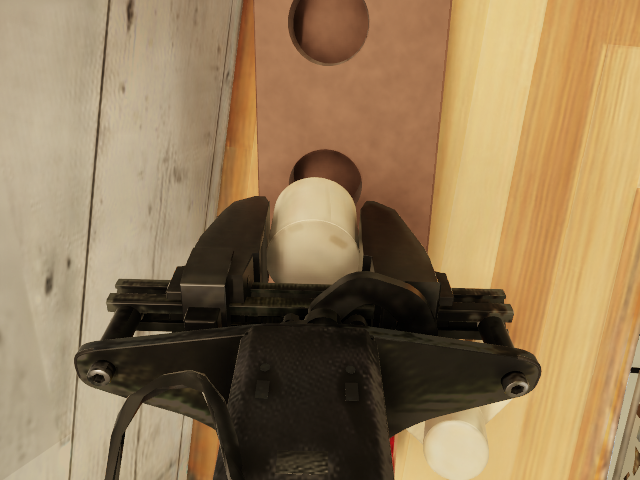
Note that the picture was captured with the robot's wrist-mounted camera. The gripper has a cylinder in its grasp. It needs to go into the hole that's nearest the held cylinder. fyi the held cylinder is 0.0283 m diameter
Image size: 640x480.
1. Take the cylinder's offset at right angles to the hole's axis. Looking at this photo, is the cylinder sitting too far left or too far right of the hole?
It's sitting too far left.
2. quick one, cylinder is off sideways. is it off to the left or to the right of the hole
to the left
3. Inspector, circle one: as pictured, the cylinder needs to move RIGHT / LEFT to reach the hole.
Right
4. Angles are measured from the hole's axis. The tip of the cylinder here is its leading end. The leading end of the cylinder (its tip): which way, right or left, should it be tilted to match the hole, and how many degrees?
Right, 4°
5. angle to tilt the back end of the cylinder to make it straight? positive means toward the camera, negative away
+9°
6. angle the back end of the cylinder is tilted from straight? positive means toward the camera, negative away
-9°
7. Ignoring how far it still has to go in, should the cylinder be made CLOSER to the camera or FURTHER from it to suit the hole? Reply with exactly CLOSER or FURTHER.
CLOSER
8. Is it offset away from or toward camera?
Away
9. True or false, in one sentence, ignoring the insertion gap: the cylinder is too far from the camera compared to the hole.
True, it is too far from the camera.
